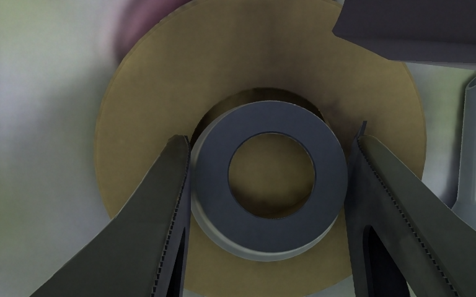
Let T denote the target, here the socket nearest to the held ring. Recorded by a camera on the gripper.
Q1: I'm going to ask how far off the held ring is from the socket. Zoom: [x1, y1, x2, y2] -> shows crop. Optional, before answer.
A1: [90, 40, 340, 290]
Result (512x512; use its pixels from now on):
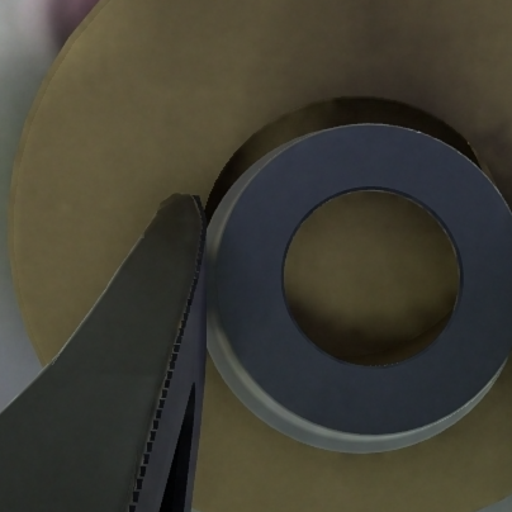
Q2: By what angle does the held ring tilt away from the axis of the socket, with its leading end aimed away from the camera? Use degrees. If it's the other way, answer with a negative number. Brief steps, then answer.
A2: Leading end at [359, 287]
10 mm back along its center line: [367, 280]
If it were straight, that would be at [369, 322]
The difference has a component of 37.1 px towards the camera
At about 9.04 px/mm, that's 37.1 / 9.04 = 4.1 mm
Its tail end leans asin(4.1 / 10) = 24° that way, so its leading end points away from the camera
=> 24
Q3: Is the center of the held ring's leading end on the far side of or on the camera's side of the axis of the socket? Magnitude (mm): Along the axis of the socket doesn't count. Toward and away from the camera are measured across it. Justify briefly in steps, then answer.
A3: Leading end at [359, 287], socket at [354, 248]
Gap along the axis ≈ 11.7 mm
Pushed straight in, it lands at [349, 252]
Its miss has a component of 2.7 px away from the camera
Scale that way ≈ 7.73 px/mm
Offset = 2.7 / 7.73 = 0.3 mm
=> far side, 0.3 mm
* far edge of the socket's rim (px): [393, 380]
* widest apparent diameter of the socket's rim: 308 px
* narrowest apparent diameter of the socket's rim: 288 px
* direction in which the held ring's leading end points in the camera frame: [-0.03, 0.13, 0.99]
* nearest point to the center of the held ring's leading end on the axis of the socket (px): [364, 282]
